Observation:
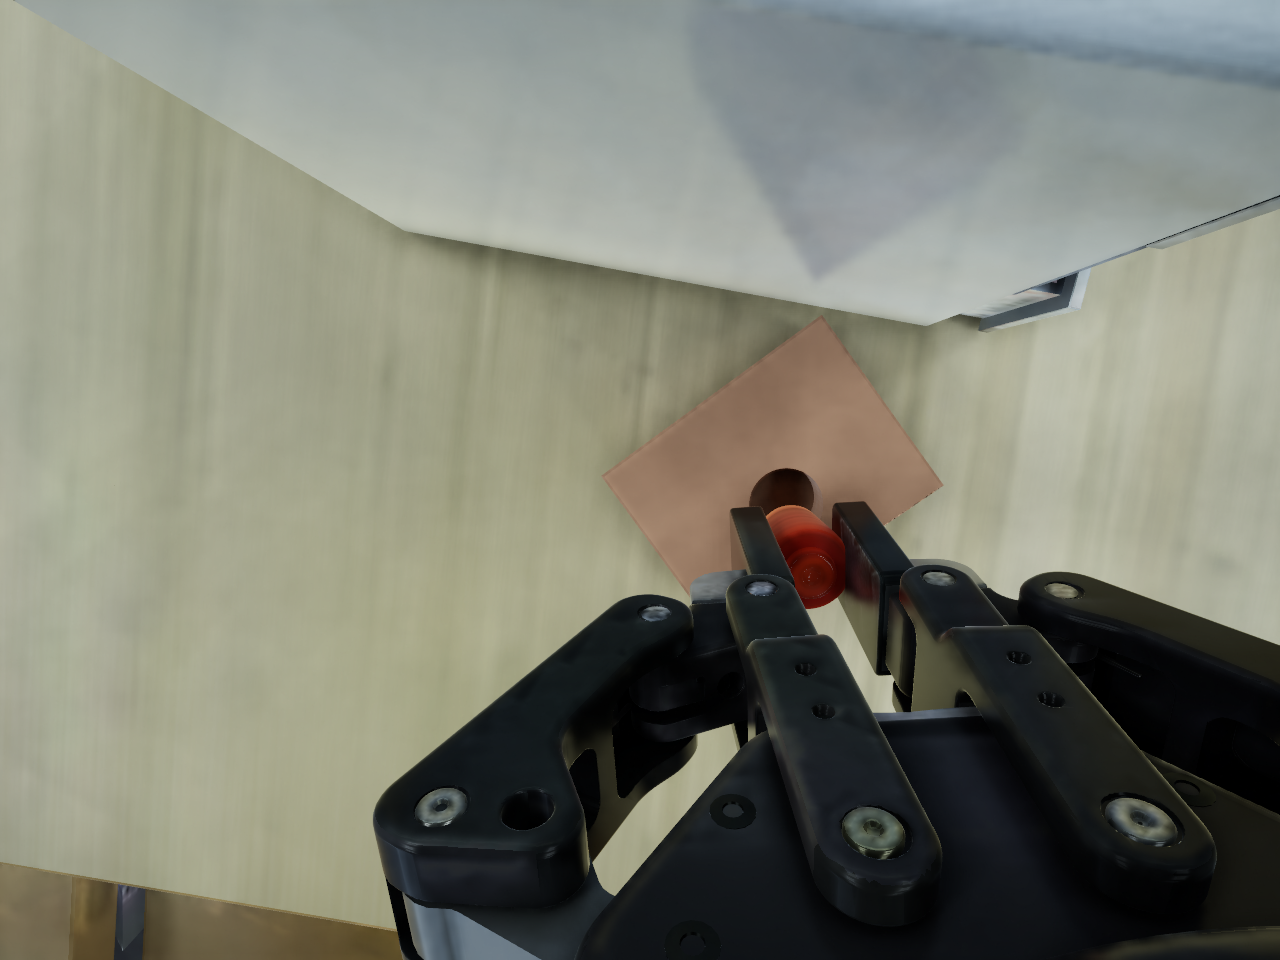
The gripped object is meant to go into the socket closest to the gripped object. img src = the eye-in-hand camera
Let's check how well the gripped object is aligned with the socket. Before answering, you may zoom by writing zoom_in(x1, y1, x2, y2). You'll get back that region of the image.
zoom_in(710, 430, 930, 650)
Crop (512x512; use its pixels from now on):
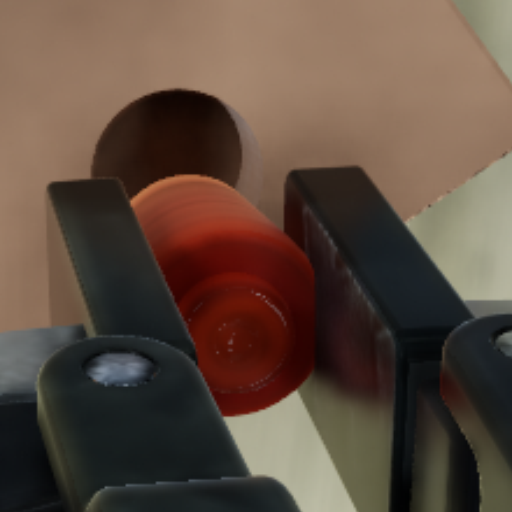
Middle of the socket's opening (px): (177, 174)
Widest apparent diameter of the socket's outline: 173 px
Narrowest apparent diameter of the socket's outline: 168 px
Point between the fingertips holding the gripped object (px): (205, 268)
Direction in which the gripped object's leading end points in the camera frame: [0.02, -0.24, 0.97]

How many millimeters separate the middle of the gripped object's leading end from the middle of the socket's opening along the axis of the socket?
Hard to tell from nearly end-on: probably 0 to 20 mm. A look from the side would settle it.
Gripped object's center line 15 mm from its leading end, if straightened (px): (202, 271)
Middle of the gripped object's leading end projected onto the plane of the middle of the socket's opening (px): (175, 229)
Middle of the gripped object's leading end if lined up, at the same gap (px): (188, 187)

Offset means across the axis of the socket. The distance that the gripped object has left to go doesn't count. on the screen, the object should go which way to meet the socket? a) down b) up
b

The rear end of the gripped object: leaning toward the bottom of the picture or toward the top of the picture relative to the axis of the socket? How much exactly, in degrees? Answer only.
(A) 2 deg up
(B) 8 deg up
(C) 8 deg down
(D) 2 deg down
C

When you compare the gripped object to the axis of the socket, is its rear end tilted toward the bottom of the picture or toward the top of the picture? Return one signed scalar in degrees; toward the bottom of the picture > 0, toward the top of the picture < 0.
8

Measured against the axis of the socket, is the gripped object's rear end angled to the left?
No

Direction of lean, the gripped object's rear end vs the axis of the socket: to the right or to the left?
Right
